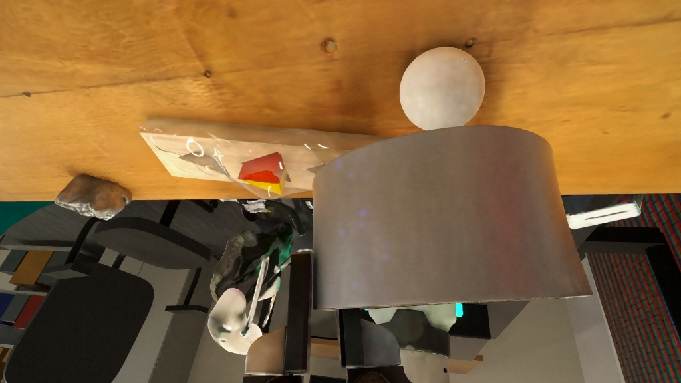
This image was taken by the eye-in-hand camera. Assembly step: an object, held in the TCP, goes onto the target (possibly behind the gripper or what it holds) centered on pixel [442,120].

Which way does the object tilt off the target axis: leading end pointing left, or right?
Left

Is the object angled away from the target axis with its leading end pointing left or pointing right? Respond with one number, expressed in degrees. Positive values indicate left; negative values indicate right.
6.5

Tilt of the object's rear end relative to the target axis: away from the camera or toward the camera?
Away

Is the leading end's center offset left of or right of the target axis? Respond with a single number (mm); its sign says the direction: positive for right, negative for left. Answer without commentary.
-8.7

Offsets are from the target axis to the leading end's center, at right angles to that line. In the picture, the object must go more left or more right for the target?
More right
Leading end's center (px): (423, 181)
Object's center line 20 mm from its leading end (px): (430, 229)
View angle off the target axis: 46.1°
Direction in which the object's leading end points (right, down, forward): [-0.06, -0.94, 0.33]
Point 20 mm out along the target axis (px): (444, 154)
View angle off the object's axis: 70.5°
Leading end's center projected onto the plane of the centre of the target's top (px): (422, 121)
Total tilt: 16.0°
